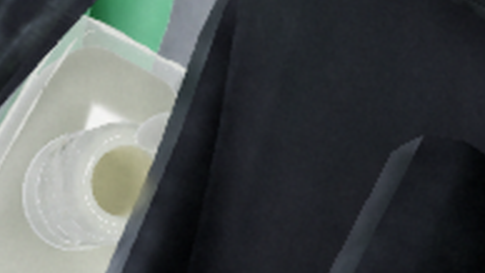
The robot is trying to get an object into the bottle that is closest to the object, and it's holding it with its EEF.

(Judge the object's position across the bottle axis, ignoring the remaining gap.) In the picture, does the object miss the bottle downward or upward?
It misses upward in the picture.
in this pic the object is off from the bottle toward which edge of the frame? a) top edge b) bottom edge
a
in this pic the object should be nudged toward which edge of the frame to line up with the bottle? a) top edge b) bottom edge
b
